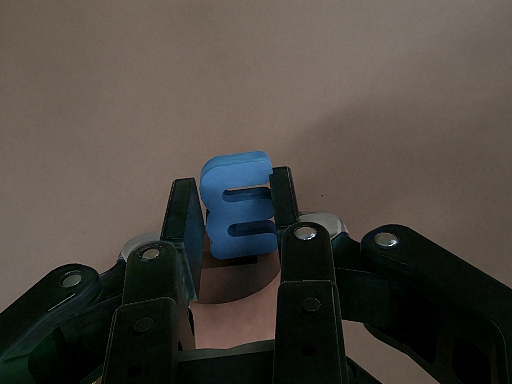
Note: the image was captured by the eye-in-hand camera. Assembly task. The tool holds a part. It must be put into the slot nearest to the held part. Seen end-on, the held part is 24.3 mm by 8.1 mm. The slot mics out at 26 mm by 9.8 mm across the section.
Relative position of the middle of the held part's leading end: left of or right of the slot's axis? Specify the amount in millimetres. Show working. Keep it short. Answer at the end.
Leading end at (245, 250), slot at (220, 258)
Gap along the axis ≈ 0.7 mm
Pushed straight in, it lands at (245, 251)
Its miss has a component of 25.5 px right
Scale that way ≈ 2.81 px/mm
Offset = 25.5 / 2.81 = 9.1 mm
Answer: right, 9.1 mm
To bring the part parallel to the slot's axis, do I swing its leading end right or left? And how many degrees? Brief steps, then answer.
Leading end at (245, 250)
30 mm back along its center line: (235, 176)
If it were straight, that would be at (235, 177)
The difference has a component of 0.2 px right
At about 3.08 px/mm, that's 0.2 / 3.08 = 0.1 mm
Its back end leans asin(0.1 / 30) = 0° that way
Answer: 0 degrees
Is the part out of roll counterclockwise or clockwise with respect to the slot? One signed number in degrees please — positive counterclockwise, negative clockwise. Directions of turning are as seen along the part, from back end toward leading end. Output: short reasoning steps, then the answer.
Across its leading end, its midline runs from (215, 253) to (275, 246)
Matched to the slot, that would run from (215, 253) to (275, 247)
So it's rolled about 1° counterclockwise
Answer: 1
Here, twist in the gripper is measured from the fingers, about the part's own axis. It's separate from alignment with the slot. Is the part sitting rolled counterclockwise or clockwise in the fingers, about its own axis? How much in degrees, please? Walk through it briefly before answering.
Across its leading end, its midline runs from (215, 253) to (275, 246)
Square in the fingers, that would run from (215, 253) to (275, 247)
So it's rolled about 1° counterclockwise
Answer: counterclockwise, 1 degree
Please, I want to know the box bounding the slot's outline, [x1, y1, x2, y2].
[182, 246, 257, 270]
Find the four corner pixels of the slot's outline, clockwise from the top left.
(185, 253), (256, 246), (257, 263), (182, 270)
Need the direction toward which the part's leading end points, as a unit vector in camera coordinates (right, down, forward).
[0.09, 0.86, 0.51]
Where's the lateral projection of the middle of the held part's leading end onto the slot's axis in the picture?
(220, 256)
